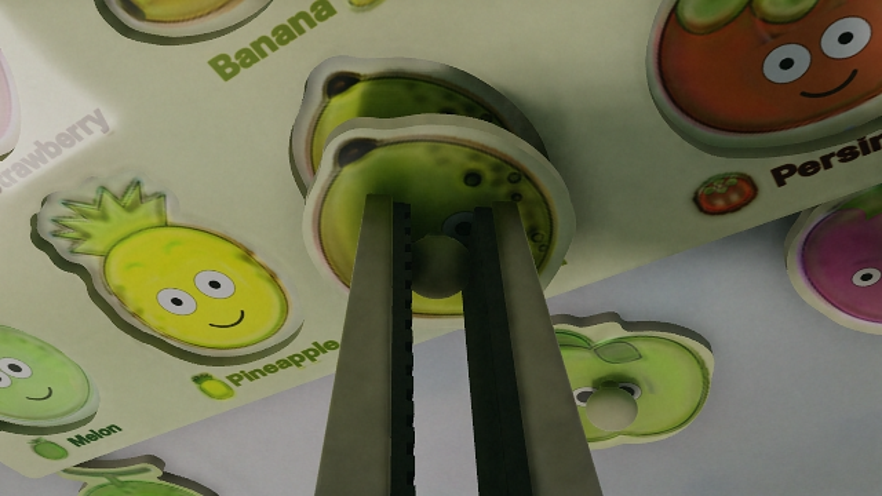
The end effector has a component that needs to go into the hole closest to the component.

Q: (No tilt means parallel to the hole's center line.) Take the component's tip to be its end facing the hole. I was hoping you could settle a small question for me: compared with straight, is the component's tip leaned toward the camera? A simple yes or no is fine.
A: No
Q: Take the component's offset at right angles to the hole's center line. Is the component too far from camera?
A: Yes
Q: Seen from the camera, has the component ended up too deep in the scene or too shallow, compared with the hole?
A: Too deep
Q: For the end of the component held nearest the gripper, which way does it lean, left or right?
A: right
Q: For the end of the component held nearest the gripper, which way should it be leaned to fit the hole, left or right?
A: left
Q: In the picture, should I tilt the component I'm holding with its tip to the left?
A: No
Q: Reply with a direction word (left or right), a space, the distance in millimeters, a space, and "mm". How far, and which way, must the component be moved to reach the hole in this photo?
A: left 5 mm
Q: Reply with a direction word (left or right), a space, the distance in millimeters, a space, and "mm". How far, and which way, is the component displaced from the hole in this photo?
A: right 5 mm
